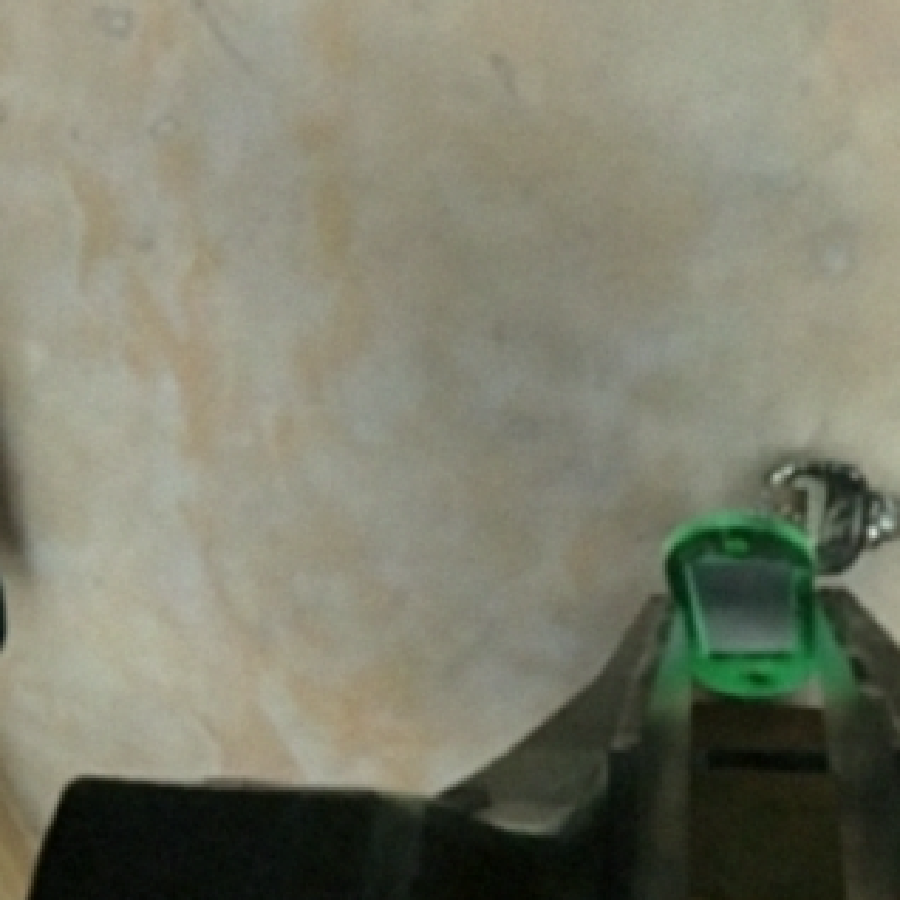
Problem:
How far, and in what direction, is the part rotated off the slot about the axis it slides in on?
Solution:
2 degrees counterclockwise
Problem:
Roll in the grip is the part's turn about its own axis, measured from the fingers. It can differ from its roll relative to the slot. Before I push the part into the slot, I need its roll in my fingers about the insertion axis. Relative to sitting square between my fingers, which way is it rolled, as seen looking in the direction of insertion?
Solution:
Clockwise
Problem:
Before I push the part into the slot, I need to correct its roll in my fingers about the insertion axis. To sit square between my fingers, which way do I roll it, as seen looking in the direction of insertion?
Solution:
Counterclockwise
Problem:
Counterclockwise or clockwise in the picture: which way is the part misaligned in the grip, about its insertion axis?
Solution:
clockwise
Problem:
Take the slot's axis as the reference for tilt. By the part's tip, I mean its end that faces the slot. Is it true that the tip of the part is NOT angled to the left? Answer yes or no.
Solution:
yes
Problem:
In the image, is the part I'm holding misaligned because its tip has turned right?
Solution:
Yes
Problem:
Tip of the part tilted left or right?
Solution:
Right
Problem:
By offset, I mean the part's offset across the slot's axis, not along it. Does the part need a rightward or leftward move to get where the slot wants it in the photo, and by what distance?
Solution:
Rightward, 0.9 mm
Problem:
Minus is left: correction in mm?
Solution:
0.9 mm
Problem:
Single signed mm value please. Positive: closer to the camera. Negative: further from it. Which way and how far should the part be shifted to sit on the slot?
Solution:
8.7
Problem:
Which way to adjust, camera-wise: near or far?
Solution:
Near.
